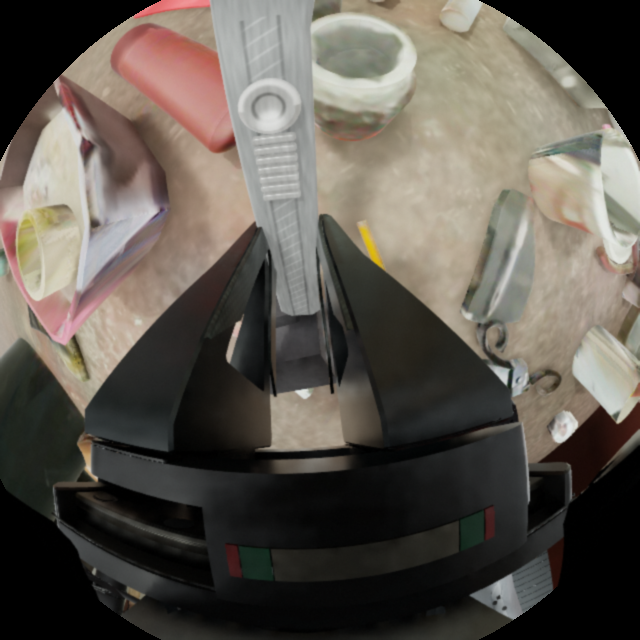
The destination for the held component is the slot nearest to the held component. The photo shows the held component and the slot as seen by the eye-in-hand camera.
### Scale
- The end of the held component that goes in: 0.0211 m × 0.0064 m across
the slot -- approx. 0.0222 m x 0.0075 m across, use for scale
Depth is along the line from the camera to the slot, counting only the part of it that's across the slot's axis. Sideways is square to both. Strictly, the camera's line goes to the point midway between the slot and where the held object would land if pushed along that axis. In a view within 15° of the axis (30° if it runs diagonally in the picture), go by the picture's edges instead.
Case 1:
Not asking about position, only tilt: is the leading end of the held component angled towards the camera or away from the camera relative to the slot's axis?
away

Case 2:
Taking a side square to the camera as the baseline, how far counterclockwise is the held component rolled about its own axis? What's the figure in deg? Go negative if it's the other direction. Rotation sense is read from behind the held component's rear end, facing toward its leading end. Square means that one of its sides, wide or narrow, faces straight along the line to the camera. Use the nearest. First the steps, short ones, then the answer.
Across its leading end, its midline runs from (288, 311) to (315, 310)
Square to the camera, that would run from (288, 313) to (315, 308)
So it's rolled about 6° clockwise
Final answer: -6

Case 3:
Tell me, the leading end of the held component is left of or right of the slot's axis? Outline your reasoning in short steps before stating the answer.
Leading end at (301, 310), slot at (281, 321)
Gap along the axis ≈ 3.3 mm
Pushed straight in, it lands at (304, 314)
Its miss has a component of 23.0 px right
Scale that way ≈ 1.82 px/mm
Offset = 23.0 / 1.82 = 12.6 mm
Final answer: right

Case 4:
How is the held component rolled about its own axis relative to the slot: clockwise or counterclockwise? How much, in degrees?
clockwise, 3 degrees

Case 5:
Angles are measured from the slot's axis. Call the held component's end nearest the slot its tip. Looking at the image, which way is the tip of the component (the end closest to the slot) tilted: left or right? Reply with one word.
left

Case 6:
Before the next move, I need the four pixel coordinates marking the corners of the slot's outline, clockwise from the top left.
(263, 320), (299, 311), (299, 322), (263, 331)

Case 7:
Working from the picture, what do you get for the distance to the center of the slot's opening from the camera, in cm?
13.7 cm

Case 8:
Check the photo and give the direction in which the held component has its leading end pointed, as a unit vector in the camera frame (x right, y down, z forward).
[0.02, 0.49, 0.87]
